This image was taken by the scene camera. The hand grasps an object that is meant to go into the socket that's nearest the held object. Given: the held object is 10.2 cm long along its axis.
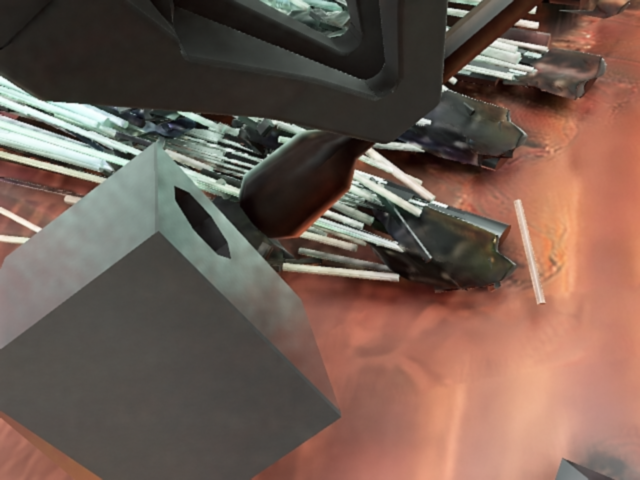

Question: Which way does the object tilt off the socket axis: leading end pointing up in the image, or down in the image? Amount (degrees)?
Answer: Down, 4 degrees

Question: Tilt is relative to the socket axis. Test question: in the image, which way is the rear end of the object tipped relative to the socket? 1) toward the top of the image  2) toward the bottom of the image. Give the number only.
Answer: 1

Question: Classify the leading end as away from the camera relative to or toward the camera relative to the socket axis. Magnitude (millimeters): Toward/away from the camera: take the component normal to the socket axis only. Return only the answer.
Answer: Toward, 4.8 mm

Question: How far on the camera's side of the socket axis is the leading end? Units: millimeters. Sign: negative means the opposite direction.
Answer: 4.8
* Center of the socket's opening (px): (202, 222)

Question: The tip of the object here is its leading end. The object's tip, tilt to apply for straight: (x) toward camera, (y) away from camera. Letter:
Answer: x
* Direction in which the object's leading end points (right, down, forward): [-0.76, 0.62, 0.20]
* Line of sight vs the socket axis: 76 degrees
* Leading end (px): (257, 218)
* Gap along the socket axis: 11.4 mm
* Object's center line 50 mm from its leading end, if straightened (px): (447, 77)
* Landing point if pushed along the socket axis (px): (216, 248)
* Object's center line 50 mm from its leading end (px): (439, 63)
